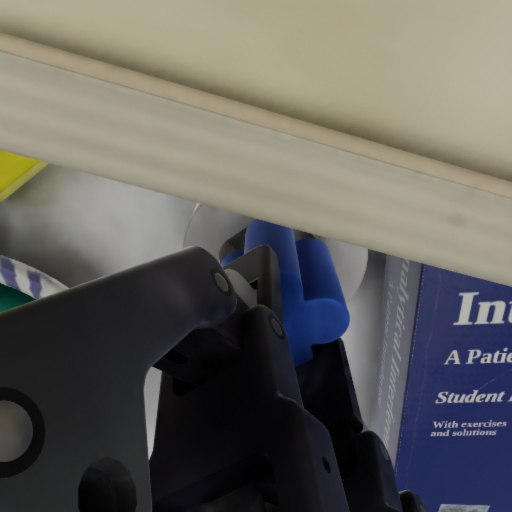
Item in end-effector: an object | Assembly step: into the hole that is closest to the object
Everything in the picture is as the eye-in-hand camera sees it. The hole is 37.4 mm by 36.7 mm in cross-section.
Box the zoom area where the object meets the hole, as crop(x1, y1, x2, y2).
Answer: crop(190, 150, 390, 350)
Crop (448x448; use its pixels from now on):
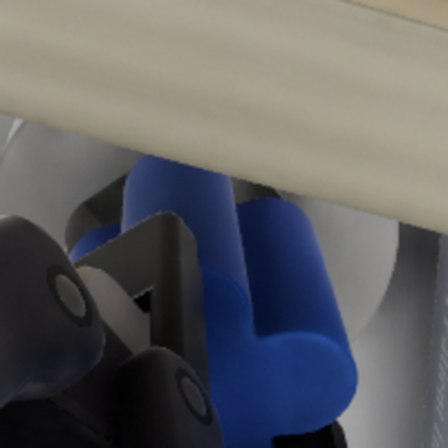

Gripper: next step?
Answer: Twist the object 19° clockwise, as seen from its back end. Then push it straight in.
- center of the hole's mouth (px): (189, 248)
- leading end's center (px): (190, 255)
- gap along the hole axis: 3.3 mm
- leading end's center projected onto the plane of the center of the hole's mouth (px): (190, 246)
